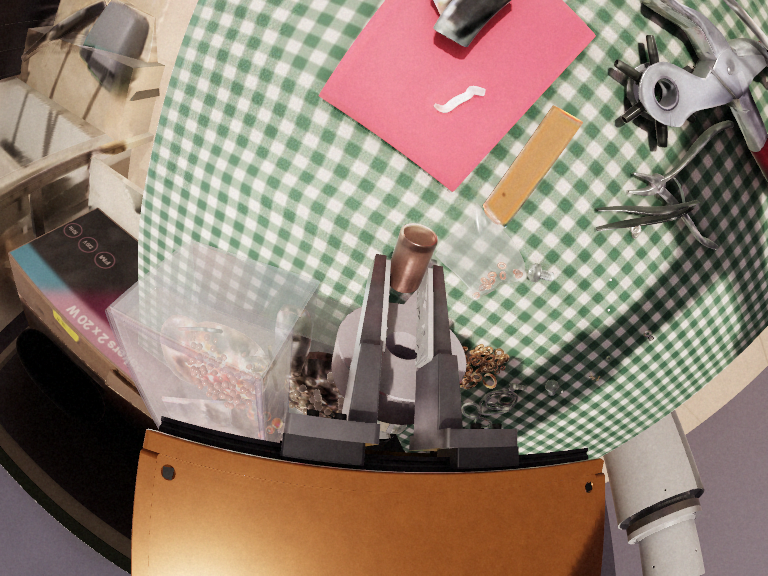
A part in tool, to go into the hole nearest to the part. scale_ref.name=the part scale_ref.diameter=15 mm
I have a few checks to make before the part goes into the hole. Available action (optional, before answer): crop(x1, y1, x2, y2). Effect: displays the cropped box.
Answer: crop(270, 180, 470, 380)
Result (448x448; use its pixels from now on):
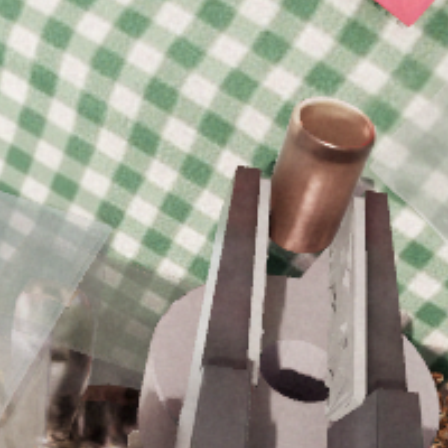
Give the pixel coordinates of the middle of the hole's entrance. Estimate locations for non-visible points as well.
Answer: (300, 369)
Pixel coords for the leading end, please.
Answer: (296, 227)
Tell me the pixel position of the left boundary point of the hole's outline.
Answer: (260, 355)
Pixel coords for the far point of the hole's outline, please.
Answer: (309, 343)
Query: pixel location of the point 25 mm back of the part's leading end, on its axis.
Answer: (334, 125)
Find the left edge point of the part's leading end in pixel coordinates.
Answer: (259, 213)
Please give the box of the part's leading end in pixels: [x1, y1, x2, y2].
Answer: [257, 200, 333, 257]
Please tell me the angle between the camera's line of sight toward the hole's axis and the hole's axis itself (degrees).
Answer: 47°
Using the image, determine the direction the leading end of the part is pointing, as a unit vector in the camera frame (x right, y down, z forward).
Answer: [-0.22, 0.69, 0.69]
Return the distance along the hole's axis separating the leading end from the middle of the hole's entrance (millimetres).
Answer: 29.8 mm
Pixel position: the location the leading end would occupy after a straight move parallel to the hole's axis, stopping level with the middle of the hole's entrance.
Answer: (259, 339)
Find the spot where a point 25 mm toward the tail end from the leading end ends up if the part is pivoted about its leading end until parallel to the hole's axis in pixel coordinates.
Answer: (333, 113)
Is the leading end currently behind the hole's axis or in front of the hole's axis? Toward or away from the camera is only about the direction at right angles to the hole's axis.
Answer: Behind
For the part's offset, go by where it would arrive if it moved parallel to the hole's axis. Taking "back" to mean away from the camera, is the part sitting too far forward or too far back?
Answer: too far back
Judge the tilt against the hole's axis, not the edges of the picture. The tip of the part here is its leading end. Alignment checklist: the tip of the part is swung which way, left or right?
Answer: left
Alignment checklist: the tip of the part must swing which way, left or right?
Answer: right
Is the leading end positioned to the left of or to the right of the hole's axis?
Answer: Left
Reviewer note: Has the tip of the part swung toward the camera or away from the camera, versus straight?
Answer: The tip has swung 9° away from the camera.
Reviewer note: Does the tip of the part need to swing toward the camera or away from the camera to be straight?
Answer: The tip needs to swing 9° toward the camera.
